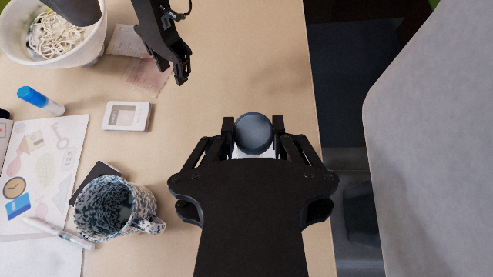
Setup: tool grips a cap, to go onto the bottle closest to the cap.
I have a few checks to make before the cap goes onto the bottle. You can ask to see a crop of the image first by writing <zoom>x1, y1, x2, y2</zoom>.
<zoom>220, 110, 320, 210</zoom>
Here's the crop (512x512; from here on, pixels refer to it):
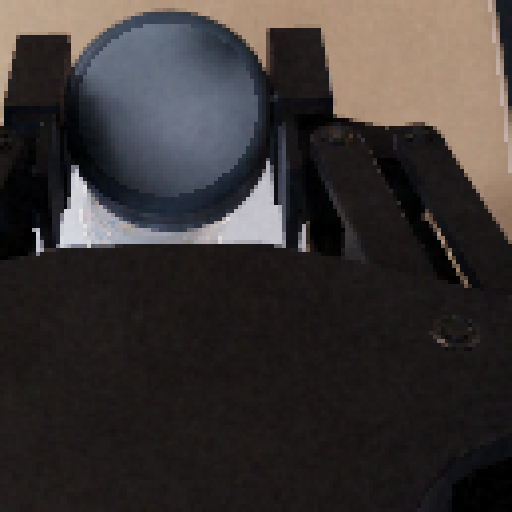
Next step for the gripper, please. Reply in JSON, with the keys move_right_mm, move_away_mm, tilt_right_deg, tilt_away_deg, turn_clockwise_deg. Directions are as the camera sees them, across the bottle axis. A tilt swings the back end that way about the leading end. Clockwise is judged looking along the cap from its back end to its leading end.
{"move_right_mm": -5.3, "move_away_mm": 10.4, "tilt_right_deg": 1, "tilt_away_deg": 6, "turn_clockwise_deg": 0}
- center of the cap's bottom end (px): [171, 134]
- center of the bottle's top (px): [148, 183]
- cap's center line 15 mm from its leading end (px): [167, 112]
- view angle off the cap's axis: 12.7 deg
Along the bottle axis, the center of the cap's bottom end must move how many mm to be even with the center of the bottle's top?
Hard to tell from this far: about 36 to 62 mm. A closer look would help.
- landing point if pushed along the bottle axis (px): [182, 229]
